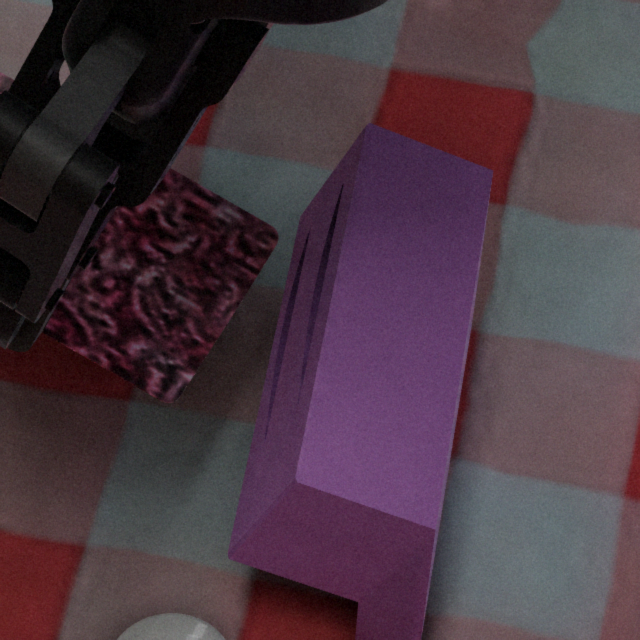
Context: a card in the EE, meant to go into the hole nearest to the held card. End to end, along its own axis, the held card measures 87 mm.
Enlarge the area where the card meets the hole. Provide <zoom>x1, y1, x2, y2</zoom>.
<zoom>0, 190, 370, 560</zoom>
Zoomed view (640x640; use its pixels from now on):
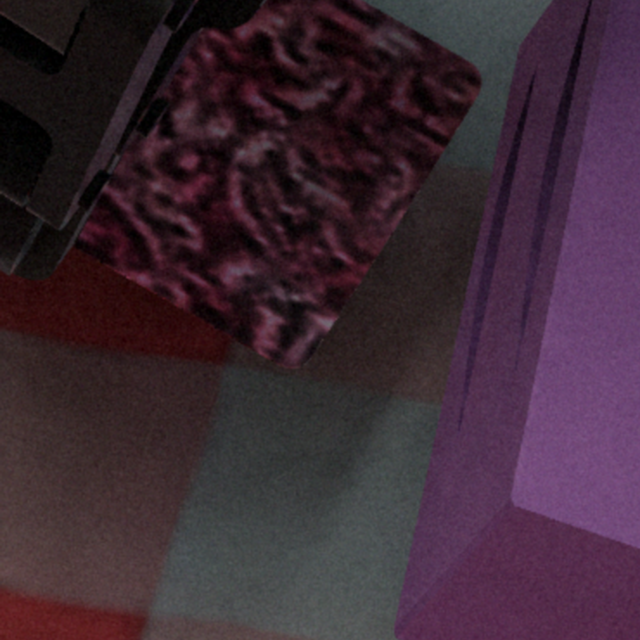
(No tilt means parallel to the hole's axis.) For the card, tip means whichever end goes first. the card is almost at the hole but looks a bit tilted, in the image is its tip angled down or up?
its tip is angled down.
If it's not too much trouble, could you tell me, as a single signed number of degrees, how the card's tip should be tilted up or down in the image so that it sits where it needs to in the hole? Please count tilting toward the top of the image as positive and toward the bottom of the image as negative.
+10°
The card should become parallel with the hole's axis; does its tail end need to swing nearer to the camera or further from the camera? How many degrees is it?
nearer, 14 deg
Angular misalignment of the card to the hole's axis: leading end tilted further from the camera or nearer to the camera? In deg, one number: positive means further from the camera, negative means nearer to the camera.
-14
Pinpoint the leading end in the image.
(395, 227)
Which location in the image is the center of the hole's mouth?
(490, 257)
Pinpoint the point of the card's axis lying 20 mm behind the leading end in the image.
(262, 151)
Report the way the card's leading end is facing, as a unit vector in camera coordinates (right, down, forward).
[0.87, 0.50, -0.03]
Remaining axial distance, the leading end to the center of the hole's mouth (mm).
13.4 mm
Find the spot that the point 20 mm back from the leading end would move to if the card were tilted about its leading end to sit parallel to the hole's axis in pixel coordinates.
(252, 176)
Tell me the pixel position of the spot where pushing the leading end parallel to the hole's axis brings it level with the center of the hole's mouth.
(488, 260)
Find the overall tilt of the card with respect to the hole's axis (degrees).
18 deg
